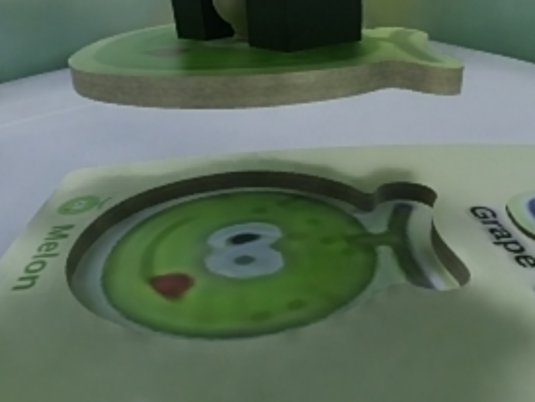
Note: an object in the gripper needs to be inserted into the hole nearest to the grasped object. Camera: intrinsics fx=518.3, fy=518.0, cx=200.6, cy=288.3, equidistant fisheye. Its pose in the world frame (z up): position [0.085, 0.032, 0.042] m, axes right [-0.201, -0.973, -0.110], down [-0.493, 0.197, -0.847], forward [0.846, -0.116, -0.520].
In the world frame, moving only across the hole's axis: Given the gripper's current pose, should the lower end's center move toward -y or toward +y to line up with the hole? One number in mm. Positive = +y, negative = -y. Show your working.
Move to the right ≈ -1.7 mm, along [-0.31, -0.95, 0.00]
Move further from the camera ≈ -12.3 mm, along [0.95, -0.31, 0.00]
y: -1.7 × -0.95 + -12.3 × -0.31 = 5.4 mm
Final answer: 5.4
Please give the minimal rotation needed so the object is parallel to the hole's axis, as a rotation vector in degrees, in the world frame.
[-1, 5, 0]
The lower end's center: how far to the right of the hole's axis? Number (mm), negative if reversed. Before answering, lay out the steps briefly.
Lower end at (274, 59), hole at (274, 225)
Gap along the axis ≈ 24.0 mm
Pushed straight in, it lands at (282, 196)
Its miss has a component of 10.0 px to the right
Scale that way ≈ 6.02 px/mm
Offset = 10.0 / 6.02 = 1.7 mm
Final answer: 1.7
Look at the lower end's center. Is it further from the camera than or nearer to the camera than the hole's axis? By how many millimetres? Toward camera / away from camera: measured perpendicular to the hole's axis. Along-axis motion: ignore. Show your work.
Lower end at (274, 59), hole at (274, 225)
Gap along the axis ≈ 24.0 mm
Pushed straight in, it lands at (282, 196)
Its miss has a component of 29.3 px further from the camera
Scale that way ≈ 2.39 px/mm
Offset = 29.3 / 2.39 = 12.3 mm
Final answer: Further, 12.3 mm
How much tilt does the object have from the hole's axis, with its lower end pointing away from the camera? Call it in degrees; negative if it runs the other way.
4
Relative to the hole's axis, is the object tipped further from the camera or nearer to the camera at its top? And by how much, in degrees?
Nearer, 4°
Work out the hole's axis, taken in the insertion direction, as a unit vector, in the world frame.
[0.00, 0.00, -1.00]
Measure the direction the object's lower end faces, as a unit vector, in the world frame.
[0.09, 0.03, -1.00]
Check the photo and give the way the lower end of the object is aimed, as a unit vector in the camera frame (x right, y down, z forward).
[0.07, 0.80, 0.59]
